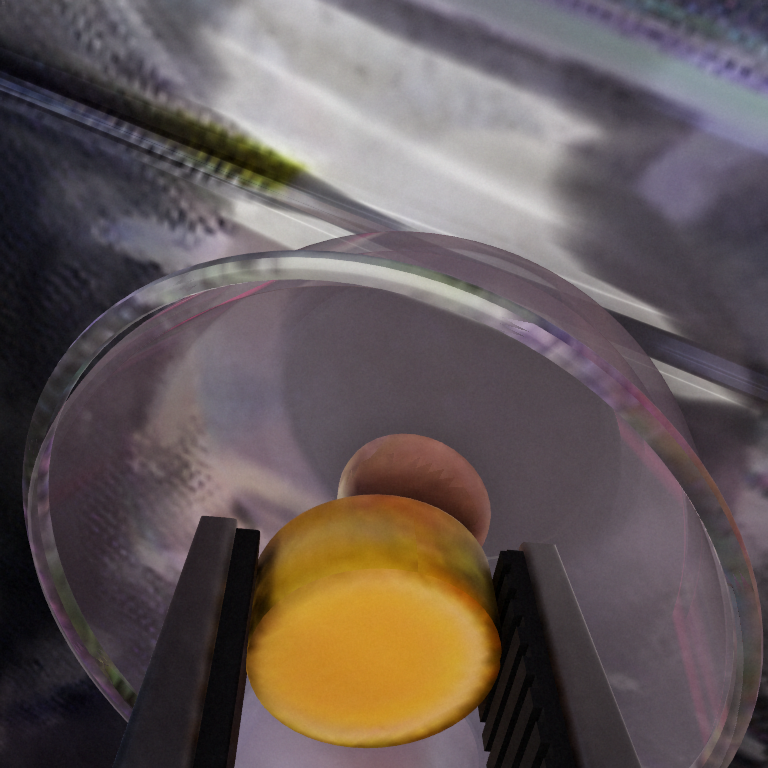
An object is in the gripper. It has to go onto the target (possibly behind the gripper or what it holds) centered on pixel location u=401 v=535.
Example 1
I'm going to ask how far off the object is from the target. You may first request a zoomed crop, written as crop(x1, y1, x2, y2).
crop(200, 408, 560, 768)
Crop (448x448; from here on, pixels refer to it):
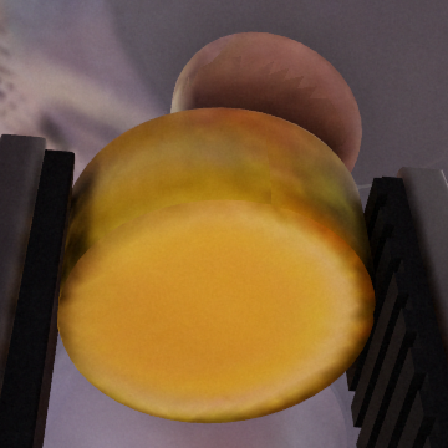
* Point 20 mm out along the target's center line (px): [195, 275]
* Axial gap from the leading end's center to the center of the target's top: 11.9 mm
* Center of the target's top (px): [250, 158]
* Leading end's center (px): [213, 219]
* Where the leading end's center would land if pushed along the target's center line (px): [244, 155]
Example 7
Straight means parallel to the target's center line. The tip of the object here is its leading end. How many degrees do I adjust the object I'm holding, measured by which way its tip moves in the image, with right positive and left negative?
18°
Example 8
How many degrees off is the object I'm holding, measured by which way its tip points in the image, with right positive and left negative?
-18°
